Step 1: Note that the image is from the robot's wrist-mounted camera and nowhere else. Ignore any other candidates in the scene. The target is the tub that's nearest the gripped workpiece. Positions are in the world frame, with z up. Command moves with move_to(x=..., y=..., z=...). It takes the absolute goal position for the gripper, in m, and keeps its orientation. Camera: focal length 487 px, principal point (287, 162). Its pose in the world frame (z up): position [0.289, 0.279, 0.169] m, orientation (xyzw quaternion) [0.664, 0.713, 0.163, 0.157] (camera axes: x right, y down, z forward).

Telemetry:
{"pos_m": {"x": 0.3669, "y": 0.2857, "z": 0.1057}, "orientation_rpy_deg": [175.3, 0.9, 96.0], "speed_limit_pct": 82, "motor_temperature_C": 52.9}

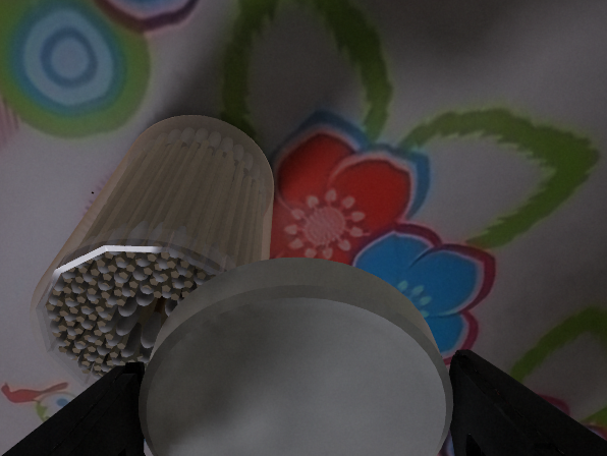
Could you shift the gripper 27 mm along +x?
move_to(x=0.3939, y=0.2857, z=0.1057)
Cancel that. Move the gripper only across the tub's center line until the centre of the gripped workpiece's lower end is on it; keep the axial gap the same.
move_to(x=0.3758, y=0.2523, z=0.1057)
